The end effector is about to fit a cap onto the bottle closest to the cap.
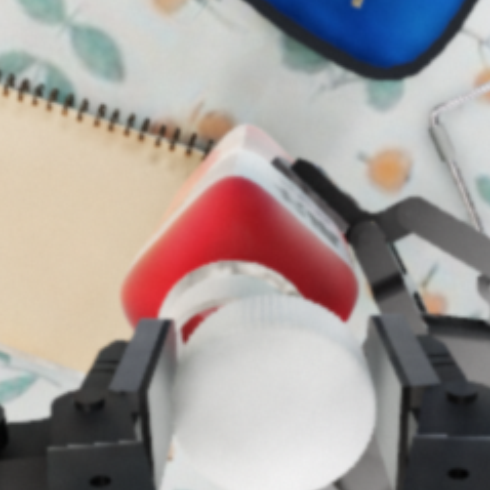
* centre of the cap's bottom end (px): (272, 382)
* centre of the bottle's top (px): (231, 362)
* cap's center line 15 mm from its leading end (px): (273, 414)
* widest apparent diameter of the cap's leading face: 191 px
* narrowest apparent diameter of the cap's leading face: 168 px
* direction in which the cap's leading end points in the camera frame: [0.01, -0.07, 1.00]
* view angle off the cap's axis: 26°
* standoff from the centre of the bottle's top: 17.6 mm
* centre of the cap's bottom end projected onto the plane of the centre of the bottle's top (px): (271, 349)
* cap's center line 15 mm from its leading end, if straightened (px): (273, 415)

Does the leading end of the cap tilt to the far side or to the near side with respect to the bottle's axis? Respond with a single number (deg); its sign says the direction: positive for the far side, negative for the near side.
0

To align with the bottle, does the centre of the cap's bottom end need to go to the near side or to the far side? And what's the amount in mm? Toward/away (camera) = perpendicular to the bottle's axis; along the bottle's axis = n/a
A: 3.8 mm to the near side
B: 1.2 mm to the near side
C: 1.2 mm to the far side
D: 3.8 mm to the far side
D

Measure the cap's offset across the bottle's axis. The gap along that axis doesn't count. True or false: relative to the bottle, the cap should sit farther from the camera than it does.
True
